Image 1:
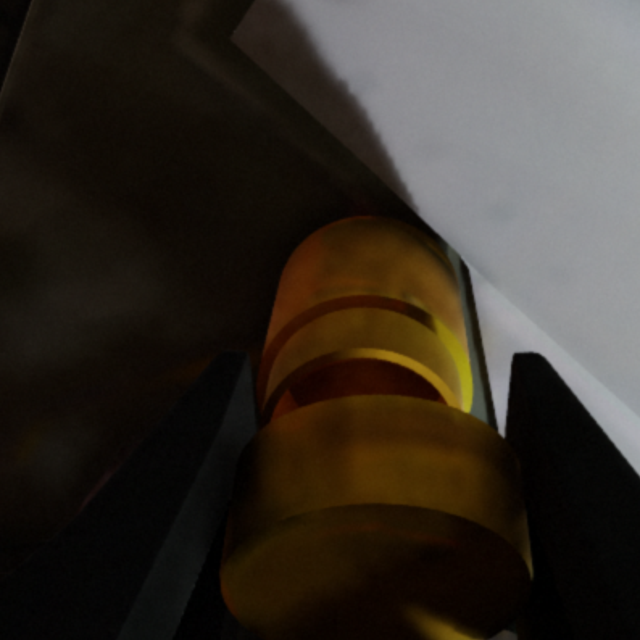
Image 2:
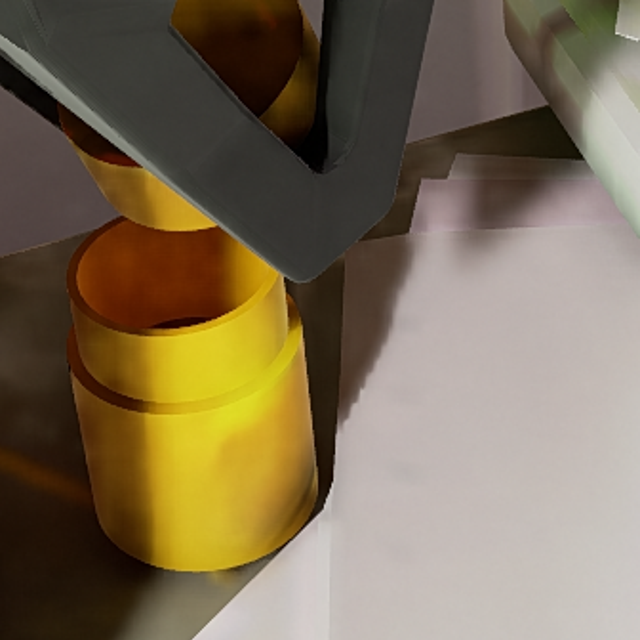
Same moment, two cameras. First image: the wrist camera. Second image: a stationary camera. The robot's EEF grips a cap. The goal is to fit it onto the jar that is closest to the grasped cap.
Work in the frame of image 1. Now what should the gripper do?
Tilt the cap's rear end 19.5° toward the viewer, pivoting on its leading end. Shift the cap 1.9 mm to the left and 6.7 mm away from the viewer. Then guide it straight on.
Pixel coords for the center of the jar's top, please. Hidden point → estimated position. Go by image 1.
(362, 440)
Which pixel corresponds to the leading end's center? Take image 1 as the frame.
(378, 485)
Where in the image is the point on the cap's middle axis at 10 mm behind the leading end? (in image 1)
(376, 583)
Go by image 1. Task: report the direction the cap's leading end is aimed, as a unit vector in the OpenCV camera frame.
[-0.01, -0.60, 0.80]
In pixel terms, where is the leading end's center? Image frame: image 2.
(213, 125)
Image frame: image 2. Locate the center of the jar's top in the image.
(173, 266)
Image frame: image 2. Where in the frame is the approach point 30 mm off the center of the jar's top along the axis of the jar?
(140, 43)
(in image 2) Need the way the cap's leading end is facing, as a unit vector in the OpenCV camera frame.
[0.41, 0.56, 0.72]
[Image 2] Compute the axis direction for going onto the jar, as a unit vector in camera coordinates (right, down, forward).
[0.15, 0.76, 0.63]
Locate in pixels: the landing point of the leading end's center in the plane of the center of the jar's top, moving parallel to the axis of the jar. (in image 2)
(229, 246)
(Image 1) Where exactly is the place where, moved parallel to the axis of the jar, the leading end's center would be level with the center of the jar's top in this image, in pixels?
(380, 391)
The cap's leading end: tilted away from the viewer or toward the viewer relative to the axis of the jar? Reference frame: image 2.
Away
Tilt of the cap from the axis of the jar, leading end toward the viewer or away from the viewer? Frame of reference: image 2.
Away
